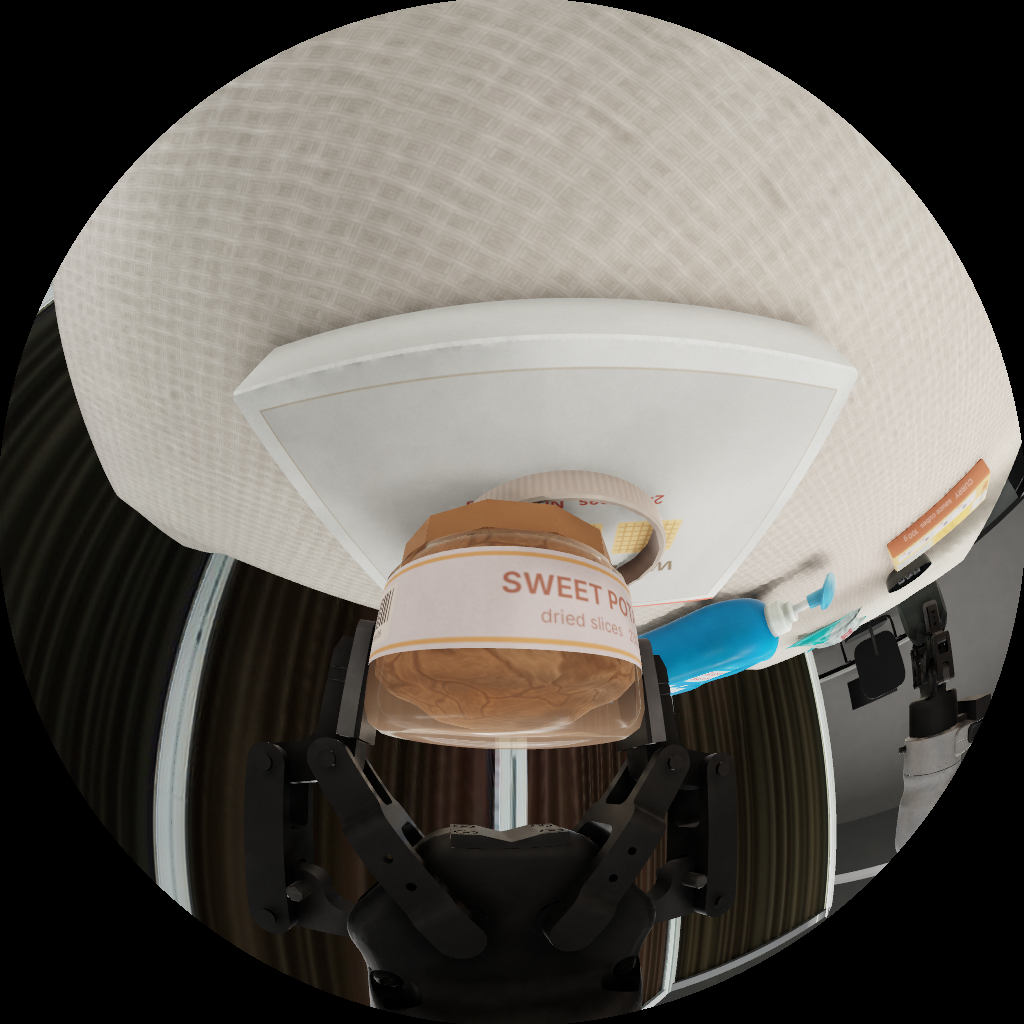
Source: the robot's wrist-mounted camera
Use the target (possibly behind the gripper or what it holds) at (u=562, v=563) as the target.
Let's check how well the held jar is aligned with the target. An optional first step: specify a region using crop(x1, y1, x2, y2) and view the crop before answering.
crop(230, 400, 700, 870)
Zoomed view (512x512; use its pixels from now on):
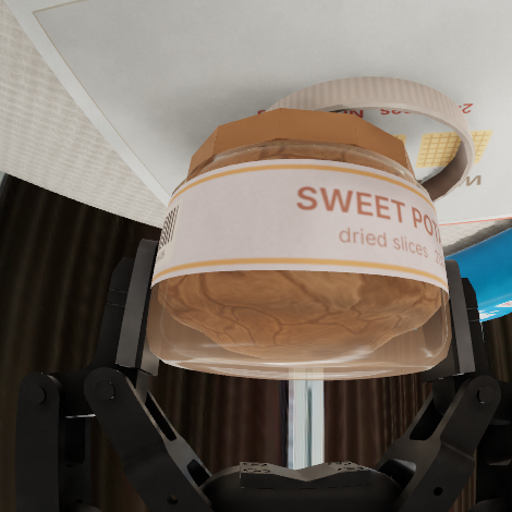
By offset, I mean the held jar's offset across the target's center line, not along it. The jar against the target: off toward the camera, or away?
toward the camera
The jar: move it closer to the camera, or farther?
Farther
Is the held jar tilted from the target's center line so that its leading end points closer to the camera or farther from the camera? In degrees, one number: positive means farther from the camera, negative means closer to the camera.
2
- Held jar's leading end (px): (302, 183)
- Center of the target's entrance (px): (362, 178)
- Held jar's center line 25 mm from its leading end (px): (301, 251)
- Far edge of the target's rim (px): (357, 220)
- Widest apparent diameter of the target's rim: 214 px
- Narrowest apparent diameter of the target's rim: 109 px
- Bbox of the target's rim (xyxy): [255, 109, 467, 220]
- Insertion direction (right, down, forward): [0.01, -0.79, 0.61]
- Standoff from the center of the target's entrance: 4.9 mm
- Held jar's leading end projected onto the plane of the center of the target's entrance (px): (302, 170)
